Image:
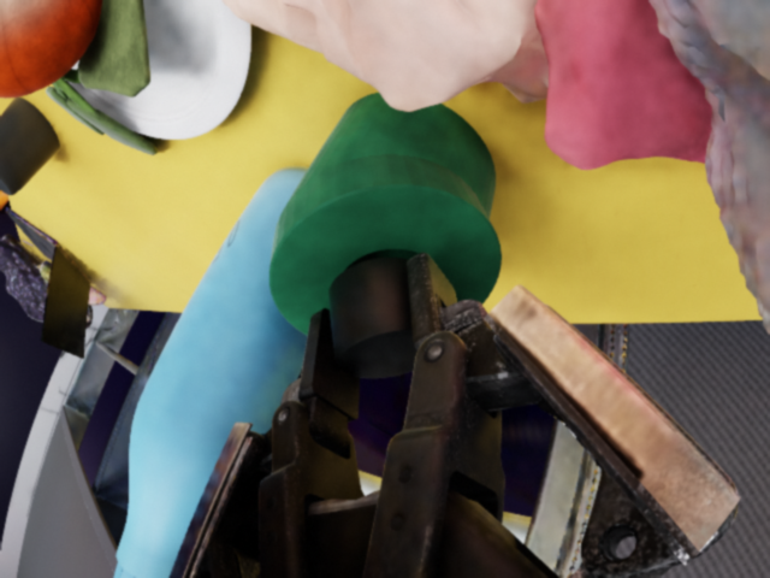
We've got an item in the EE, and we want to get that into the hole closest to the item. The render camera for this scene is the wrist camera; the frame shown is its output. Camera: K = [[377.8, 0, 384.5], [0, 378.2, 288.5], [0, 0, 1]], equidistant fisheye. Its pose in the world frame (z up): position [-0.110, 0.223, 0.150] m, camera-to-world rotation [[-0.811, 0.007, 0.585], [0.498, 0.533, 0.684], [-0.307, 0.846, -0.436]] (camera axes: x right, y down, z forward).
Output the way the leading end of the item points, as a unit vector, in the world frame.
[0.47, -0.14, -0.87]

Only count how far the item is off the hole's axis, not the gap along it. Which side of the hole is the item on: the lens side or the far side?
the lens side

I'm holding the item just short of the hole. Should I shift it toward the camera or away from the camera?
I should shift it away from the camera.

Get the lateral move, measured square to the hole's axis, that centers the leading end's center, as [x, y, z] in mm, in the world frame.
[-1.9, 4.4, -1.0]

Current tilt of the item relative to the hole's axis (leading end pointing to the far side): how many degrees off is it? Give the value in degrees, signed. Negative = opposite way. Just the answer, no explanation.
-7.6

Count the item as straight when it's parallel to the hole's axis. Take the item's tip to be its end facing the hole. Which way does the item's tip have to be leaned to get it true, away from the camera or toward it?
Away

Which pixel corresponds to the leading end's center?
(378, 290)

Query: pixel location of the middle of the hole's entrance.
(388, 286)

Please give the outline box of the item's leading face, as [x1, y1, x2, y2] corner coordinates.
[328, 256, 428, 317]

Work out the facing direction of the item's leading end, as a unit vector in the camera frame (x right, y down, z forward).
[-0.19, -0.81, 0.56]

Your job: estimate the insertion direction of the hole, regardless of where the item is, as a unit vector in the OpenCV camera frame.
[-0.12, -0.74, 0.66]

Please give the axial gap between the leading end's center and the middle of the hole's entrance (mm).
3.8 mm

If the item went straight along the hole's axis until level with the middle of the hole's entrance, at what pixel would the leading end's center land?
(377, 282)
